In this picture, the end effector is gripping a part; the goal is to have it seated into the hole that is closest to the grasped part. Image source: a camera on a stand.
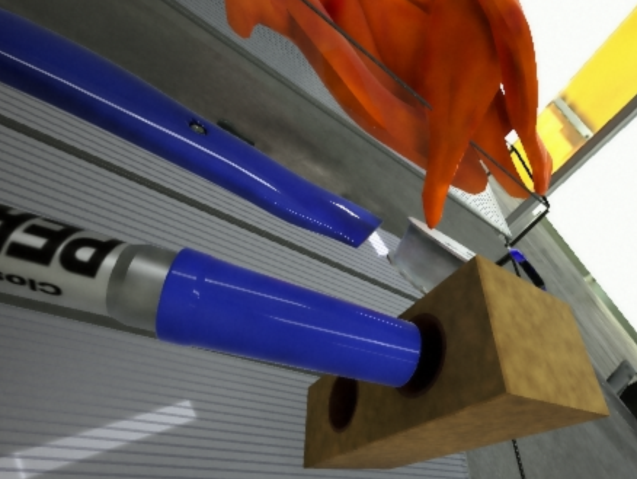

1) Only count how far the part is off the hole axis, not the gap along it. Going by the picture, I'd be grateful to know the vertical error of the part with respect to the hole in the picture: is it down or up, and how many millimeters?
Down, 0.7 mm

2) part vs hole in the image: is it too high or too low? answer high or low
low

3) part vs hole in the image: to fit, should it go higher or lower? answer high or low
high

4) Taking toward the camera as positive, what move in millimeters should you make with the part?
-2.1 mm

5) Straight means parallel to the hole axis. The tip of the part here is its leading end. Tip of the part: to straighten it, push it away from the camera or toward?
Away
